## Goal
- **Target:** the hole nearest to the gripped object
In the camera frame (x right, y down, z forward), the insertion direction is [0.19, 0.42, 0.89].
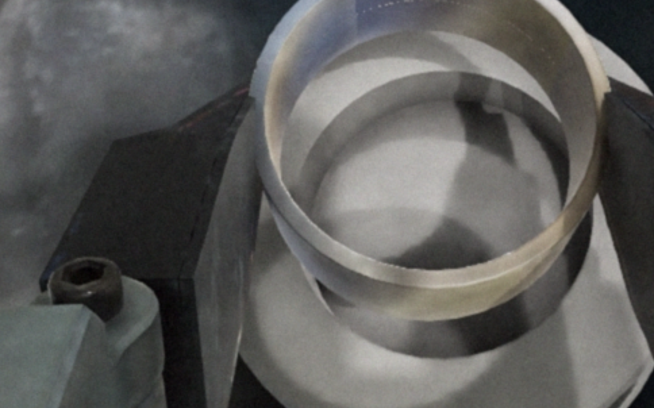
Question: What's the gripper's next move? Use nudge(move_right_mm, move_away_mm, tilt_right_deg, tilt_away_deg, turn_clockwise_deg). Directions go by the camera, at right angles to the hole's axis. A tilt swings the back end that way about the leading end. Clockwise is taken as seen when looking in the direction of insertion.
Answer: nudge(0.0, -0.5, -8, 4, 0)
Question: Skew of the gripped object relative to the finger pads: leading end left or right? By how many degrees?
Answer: 0°
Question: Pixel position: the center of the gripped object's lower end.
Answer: x=423, y=160
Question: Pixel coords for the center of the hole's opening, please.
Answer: x=438, y=206
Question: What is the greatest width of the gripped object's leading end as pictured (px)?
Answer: 321 px
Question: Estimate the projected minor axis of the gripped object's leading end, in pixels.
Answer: 301 px
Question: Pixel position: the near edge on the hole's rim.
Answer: x=487, y=351
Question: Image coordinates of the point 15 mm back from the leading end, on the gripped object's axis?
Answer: x=427, y=120
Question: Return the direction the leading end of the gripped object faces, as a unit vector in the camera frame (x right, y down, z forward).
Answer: [0.04, 0.39, 0.92]
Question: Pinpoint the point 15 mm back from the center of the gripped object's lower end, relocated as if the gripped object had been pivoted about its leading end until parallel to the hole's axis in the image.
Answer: x=409, y=117
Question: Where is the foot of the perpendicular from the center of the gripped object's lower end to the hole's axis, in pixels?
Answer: x=424, y=163
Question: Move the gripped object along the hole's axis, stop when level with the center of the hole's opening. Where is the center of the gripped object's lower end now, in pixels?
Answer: x=438, y=203
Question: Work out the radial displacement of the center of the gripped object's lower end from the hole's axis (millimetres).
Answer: 0.5 mm
